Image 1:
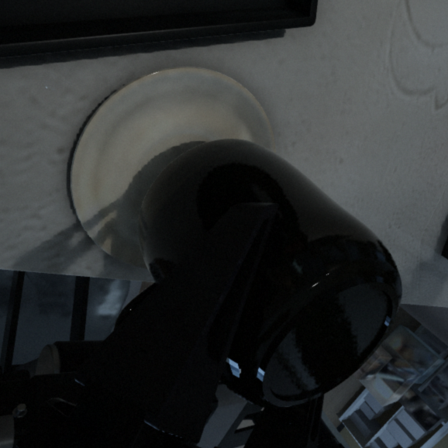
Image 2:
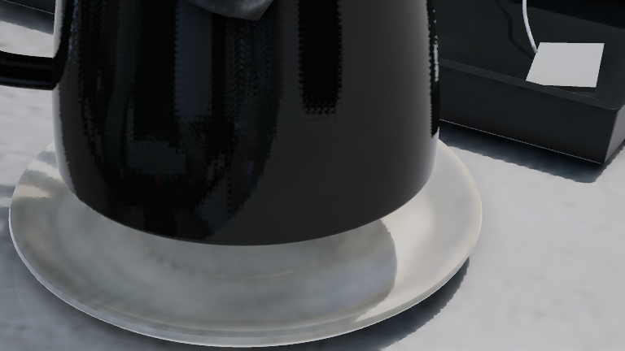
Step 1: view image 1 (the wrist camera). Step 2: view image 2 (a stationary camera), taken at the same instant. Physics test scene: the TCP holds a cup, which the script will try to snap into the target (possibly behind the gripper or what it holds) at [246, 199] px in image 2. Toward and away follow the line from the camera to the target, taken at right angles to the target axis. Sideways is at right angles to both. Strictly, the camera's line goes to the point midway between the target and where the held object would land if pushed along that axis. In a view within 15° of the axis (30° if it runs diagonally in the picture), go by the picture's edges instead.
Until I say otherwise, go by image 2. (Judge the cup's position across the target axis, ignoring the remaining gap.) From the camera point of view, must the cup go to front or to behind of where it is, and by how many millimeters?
To behind, 15.6 mm
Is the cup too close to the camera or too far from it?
Too close
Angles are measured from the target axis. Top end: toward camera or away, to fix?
toward
